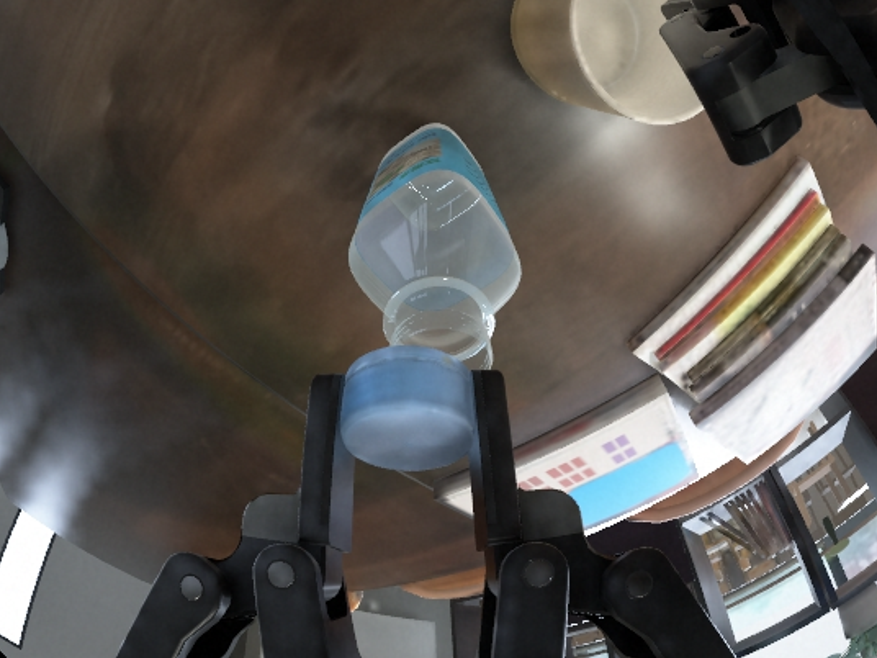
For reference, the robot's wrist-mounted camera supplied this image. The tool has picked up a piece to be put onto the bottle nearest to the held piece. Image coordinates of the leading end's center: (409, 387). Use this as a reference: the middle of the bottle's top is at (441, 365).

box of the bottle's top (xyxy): [389, 325, 493, 398]
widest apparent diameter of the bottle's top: 105 px
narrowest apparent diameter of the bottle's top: 73 px
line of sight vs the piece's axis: 54°
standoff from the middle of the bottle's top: 7.9 mm
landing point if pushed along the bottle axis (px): (409, 363)
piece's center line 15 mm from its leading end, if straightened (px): (407, 438)
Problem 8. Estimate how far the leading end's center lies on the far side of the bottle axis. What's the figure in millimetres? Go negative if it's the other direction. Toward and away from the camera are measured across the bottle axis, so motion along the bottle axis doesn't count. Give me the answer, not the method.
-0.6
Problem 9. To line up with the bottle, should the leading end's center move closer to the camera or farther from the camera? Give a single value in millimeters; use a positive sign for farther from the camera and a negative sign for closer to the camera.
0.6
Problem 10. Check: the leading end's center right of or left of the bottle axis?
left
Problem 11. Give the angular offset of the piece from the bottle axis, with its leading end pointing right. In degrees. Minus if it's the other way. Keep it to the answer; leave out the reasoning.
0
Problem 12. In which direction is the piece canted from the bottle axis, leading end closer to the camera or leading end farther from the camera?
closer
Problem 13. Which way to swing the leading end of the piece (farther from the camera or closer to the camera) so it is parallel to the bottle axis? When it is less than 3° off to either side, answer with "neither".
farther
